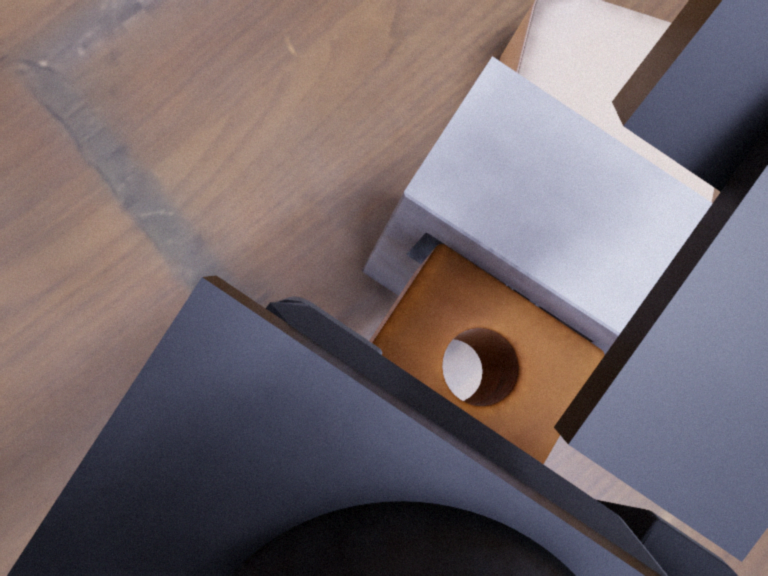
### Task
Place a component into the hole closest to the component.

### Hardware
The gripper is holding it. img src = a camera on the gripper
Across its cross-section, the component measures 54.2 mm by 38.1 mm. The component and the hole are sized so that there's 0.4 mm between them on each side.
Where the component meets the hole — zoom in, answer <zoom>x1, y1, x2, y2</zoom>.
<zoom>330, 130, 720, 520</zoom>
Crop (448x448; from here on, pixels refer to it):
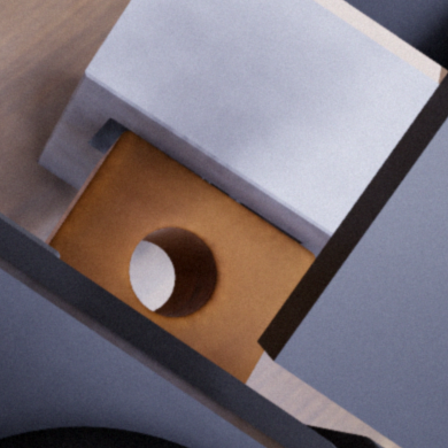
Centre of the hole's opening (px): (185, 188)
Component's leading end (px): (199, 202)
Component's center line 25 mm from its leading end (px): (148, 283)
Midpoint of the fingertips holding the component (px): (87, 377)
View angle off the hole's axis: 77.0 degrees
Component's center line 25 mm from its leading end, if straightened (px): (149, 284)
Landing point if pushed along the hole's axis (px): (202, 196)
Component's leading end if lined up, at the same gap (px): (181, 194)
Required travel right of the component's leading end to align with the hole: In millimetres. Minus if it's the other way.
-5
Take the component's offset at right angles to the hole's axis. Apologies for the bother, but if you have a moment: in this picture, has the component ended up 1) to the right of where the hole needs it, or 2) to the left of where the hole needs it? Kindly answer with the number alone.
1
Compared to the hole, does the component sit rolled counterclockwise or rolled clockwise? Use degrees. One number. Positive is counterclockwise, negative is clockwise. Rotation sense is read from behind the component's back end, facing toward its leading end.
1.7
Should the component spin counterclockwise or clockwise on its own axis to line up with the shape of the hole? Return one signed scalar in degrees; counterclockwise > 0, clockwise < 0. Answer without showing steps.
-1.7
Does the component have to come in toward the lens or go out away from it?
out
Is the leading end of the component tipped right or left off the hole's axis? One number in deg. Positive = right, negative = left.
0.8
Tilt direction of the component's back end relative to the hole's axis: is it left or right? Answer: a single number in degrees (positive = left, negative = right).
0.8
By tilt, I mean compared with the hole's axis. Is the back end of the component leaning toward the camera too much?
Yes
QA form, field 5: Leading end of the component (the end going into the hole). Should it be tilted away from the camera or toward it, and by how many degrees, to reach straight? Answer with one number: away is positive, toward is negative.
-3.0°
